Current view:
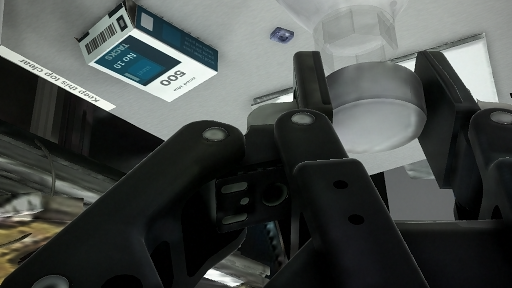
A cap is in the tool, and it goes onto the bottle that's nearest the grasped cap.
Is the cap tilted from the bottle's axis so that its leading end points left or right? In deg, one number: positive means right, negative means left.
1

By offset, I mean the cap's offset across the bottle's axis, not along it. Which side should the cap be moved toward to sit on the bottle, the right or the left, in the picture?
left

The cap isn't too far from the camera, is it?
No, it isn't.

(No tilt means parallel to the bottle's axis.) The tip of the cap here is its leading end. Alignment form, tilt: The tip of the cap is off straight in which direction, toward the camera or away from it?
The tip is off straight by 2° away from the camera.

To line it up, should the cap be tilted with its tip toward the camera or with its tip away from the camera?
Tilt it 2° with its tip toward the camera.
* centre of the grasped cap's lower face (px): (367, 92)
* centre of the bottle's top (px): (356, 55)
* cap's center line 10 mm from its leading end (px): (370, 123)
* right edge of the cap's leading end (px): (422, 85)
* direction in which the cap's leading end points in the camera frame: [0.00, -0.87, 0.49]
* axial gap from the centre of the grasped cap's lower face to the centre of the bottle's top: 16.6 mm
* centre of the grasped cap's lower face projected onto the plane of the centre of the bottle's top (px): (360, 43)
